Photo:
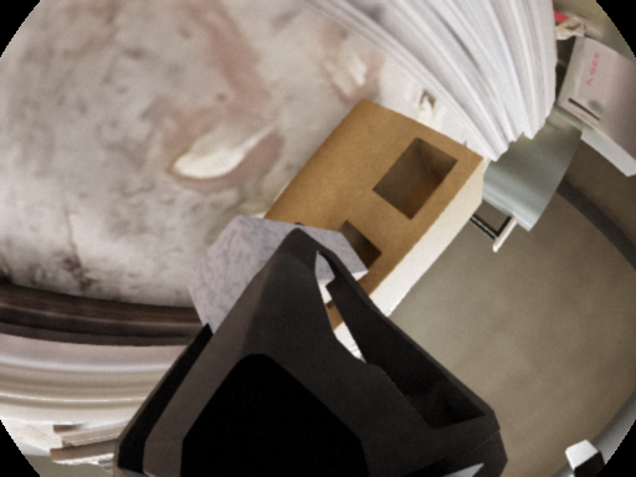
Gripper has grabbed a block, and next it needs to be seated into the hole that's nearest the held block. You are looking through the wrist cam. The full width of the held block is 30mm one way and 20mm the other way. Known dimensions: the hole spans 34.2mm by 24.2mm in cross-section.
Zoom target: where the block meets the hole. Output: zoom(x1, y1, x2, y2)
zoom(220, 160, 490, 430)
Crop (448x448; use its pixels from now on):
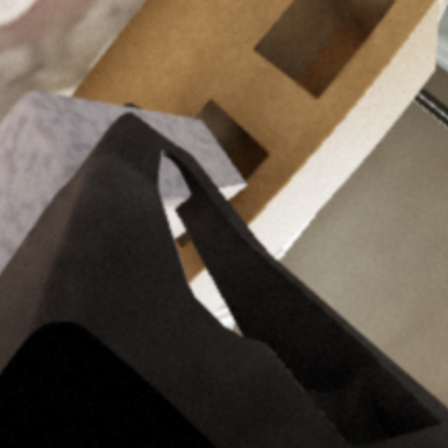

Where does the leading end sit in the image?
[182, 186]

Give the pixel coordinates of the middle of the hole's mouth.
[197, 172]

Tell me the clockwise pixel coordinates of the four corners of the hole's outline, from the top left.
[210, 98], [270, 154], [182, 248], [134, 187]

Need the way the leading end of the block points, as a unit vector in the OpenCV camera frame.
[0.50, 0.05, 0.86]

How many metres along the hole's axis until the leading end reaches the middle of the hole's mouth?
0.005 m

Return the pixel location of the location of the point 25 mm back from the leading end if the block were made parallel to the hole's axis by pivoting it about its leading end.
[123, 169]

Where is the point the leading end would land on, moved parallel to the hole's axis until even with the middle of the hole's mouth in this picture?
[192, 188]

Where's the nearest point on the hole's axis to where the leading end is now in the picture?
[187, 169]

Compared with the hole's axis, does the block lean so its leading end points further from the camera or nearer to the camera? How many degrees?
6 degrees further

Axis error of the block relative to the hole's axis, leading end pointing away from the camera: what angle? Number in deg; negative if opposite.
6

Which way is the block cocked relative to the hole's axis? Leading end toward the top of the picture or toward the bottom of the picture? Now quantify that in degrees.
10 degrees up

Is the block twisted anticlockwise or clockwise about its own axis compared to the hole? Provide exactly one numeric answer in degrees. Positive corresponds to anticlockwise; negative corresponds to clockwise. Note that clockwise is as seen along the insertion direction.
-12

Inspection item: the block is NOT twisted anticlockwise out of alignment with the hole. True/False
True

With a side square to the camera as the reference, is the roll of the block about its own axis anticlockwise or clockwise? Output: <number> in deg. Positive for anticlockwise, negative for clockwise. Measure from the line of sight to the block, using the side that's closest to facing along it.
28
